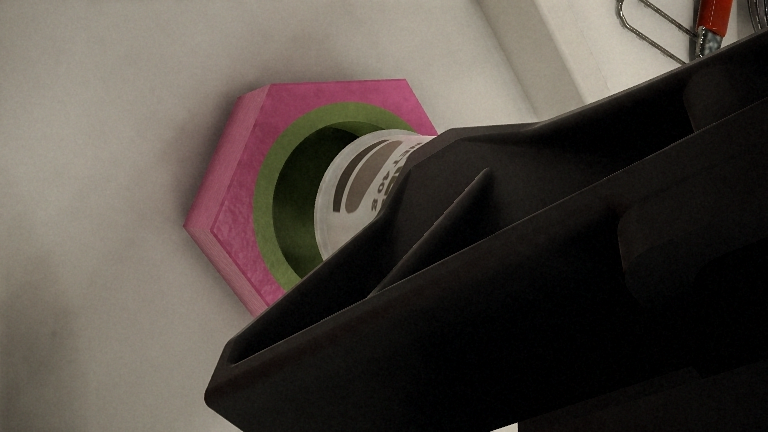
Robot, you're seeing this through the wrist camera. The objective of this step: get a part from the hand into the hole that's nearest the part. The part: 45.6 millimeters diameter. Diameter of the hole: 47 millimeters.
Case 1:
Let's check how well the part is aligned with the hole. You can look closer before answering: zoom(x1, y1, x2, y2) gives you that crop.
zoom(220, 60, 590, 430)
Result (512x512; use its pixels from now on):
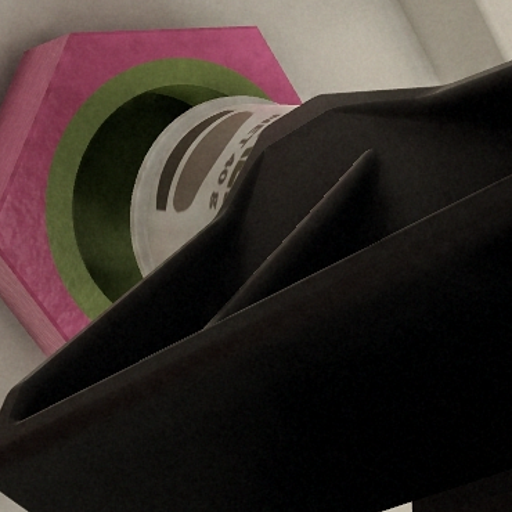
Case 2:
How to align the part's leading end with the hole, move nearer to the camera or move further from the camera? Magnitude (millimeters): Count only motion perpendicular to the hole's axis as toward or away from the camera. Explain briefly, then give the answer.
Leading end at [237, 215], hole at [188, 207]
Gap along the axis ≈ 4.1 mm
Pushed straight in, it lands at [227, 215]
Its miss has a component of 38.8 px further from the camera
Scale that way ≈ 4.53 px/mm
Offset = 38.8 / 4.53 = 8.6 mm
=> Nearer, 8.6 mm
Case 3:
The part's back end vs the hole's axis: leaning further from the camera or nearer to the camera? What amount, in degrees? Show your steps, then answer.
Leading end at [237, 215]
10 mm back along its center line: [265, 219]
If it were straight, that would be at [265, 217]
The difference has a component of 0.2 px further from the camera
At about 4.63 px/mm, that's 0.2 / 4.63 = 0.0 mm
Its back end leans asin(0.0 / 10) = 0° that way
=> 0°
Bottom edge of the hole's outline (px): [183, 330]
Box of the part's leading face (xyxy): [128, 96, 333, 333]
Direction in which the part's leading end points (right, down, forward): [-0.50, -0.06, 0.87]
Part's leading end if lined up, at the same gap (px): [198, 207]
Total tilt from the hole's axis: 2°
